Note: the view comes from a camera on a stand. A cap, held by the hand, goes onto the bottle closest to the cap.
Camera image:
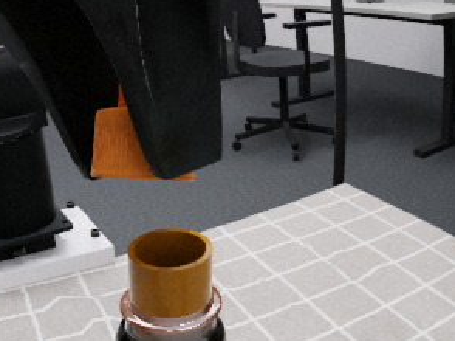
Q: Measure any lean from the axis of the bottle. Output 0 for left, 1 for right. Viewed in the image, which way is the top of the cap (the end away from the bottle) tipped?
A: 1

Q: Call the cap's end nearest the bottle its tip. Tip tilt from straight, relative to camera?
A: 20° toward the camera.

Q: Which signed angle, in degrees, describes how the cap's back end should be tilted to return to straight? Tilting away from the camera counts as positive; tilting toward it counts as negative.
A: -20°

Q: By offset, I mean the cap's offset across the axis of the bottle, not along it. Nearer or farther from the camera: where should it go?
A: nearer

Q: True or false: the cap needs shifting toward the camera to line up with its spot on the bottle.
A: True

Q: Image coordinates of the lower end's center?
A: (142, 178)

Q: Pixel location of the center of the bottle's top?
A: (170, 248)

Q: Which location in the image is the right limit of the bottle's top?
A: (212, 245)

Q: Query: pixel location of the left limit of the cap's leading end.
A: (90, 176)

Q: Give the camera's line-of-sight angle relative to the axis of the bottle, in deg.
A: 61 deg

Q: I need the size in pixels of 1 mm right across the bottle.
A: 3.4

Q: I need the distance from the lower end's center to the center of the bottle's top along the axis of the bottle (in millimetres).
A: 16.7 mm

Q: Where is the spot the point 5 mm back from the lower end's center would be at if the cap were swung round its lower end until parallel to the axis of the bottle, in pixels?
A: (141, 162)

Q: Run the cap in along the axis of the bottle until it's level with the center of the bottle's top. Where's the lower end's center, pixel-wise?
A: (145, 228)
